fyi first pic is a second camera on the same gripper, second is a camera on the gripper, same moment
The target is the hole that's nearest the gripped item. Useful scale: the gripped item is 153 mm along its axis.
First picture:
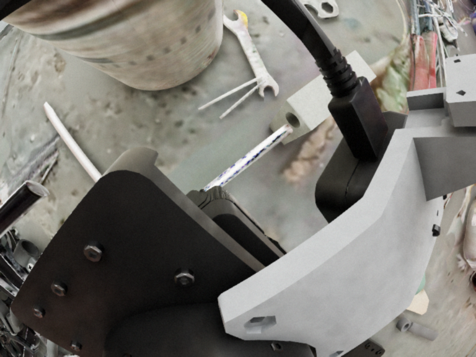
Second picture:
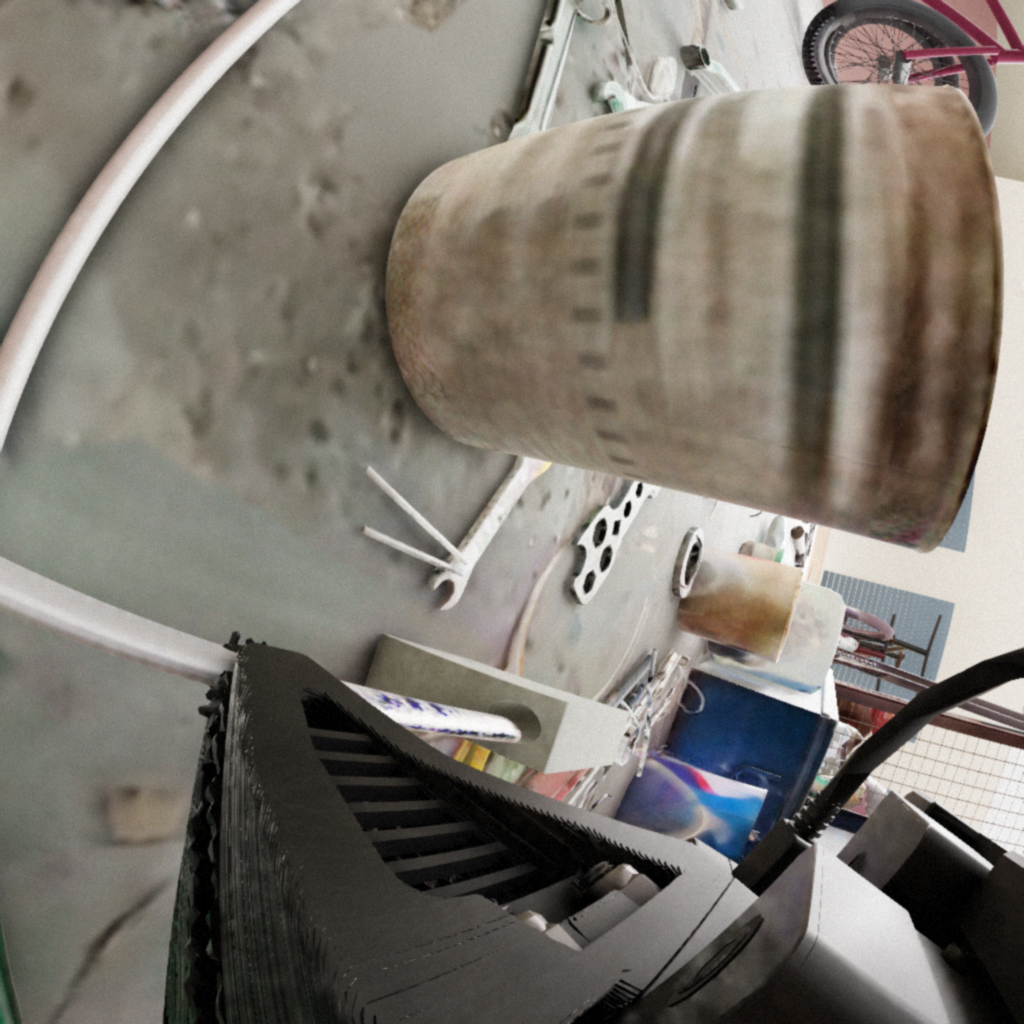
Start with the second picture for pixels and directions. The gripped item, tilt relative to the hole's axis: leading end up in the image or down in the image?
down
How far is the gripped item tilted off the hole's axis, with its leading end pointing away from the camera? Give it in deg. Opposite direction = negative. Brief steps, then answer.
If it were straight, the gripped item would be seen about 29° from end-on
It's seen about 35° from end-on
Its rear end leans 35 - 29 = 6° farther from the camera, so its leading end points closer to the camera
=> -6
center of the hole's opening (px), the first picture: x=292, y=120
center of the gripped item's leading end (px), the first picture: x=289, y=127
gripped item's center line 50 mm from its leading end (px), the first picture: x=222, y=180
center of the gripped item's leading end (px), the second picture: x=504, y=729
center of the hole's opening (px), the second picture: x=513, y=721
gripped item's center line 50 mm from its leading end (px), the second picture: x=366, y=704
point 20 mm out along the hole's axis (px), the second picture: x=476, y=717
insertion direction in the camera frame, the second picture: [0.48, 0.38, 0.79]
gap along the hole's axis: 4.7 mm
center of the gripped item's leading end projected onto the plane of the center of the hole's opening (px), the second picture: x=512, y=729
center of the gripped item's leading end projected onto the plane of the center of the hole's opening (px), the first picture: x=295, y=123
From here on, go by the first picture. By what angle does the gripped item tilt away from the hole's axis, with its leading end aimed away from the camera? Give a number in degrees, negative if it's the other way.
-6
